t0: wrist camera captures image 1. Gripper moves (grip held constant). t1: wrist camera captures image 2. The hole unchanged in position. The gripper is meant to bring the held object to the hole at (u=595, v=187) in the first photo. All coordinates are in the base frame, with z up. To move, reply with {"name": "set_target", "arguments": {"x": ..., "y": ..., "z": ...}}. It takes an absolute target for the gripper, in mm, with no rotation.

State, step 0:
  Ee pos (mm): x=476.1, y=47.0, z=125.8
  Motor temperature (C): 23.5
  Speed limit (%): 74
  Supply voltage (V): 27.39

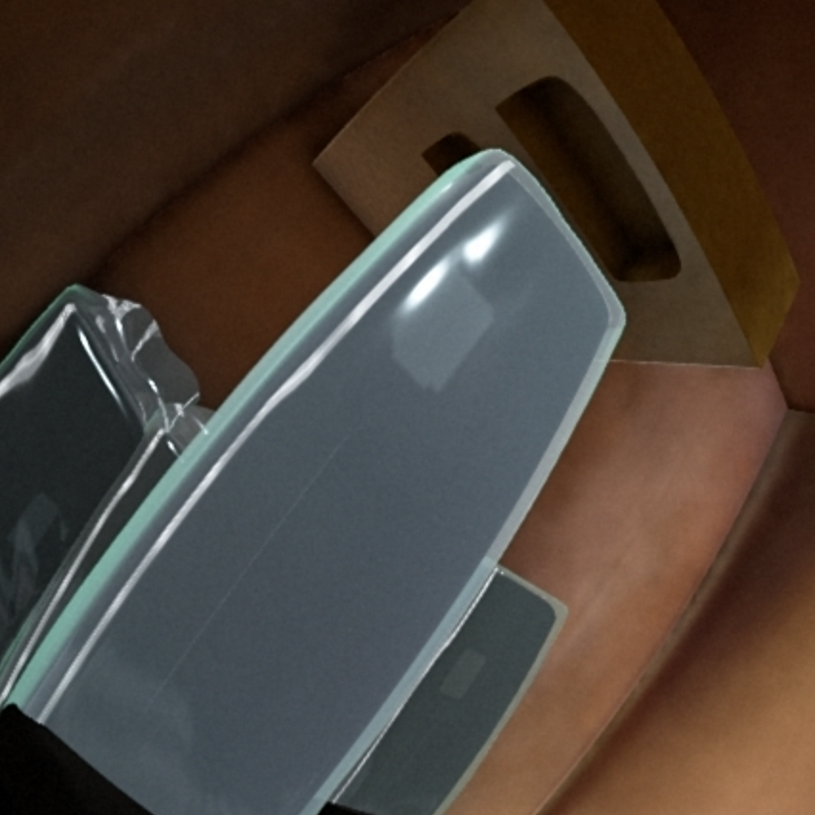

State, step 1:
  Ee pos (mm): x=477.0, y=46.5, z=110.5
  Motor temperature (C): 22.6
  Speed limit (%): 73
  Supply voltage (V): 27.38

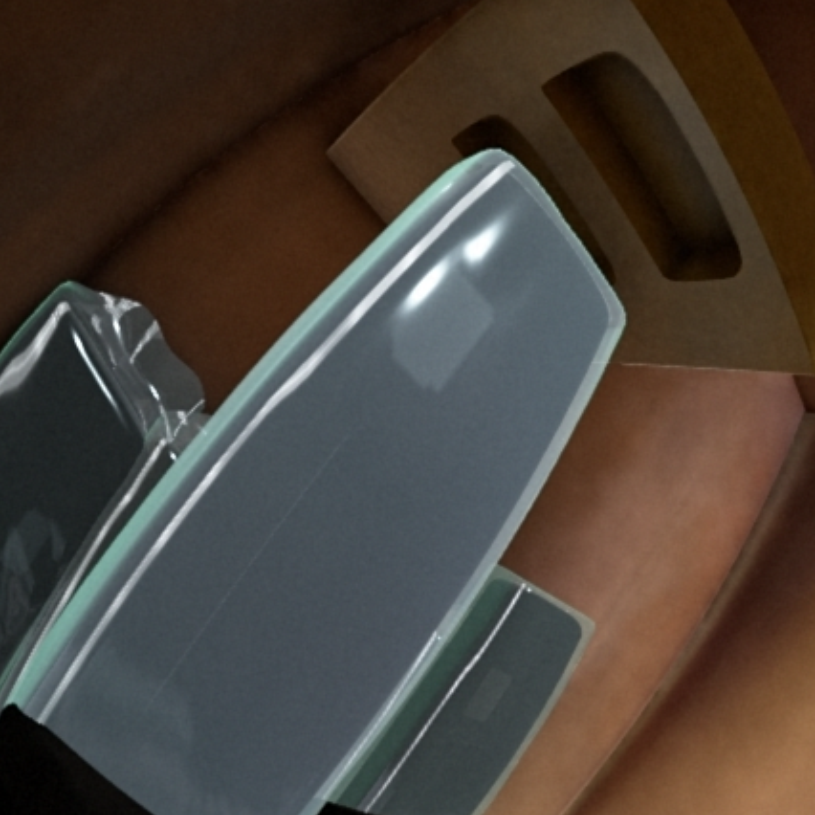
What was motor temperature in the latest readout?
22.6 C

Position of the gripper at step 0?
x=476.1, y=47.0, z=125.8
